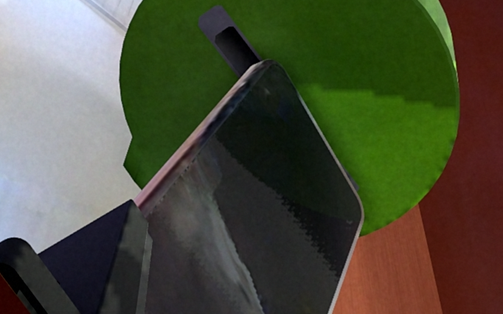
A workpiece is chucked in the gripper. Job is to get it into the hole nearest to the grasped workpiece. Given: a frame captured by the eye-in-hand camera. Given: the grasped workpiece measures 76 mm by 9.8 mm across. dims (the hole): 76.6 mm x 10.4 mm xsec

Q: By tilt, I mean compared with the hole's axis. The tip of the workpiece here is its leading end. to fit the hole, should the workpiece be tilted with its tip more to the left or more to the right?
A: left
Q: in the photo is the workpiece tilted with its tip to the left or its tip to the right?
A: right
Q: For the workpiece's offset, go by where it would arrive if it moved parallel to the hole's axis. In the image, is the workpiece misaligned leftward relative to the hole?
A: No
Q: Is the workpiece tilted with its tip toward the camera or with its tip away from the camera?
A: It's tilted 3° with its tip toward the camera.
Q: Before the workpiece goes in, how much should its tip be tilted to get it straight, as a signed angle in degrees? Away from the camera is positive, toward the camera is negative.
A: +3°
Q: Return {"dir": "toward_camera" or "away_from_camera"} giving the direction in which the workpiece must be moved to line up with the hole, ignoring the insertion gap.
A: {"dir": "toward_camera"}
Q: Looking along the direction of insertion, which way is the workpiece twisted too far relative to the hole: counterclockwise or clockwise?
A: clockwise
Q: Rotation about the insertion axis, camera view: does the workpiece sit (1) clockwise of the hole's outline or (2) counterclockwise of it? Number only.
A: 1
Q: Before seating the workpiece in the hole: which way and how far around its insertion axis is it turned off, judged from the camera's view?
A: clockwise 6°
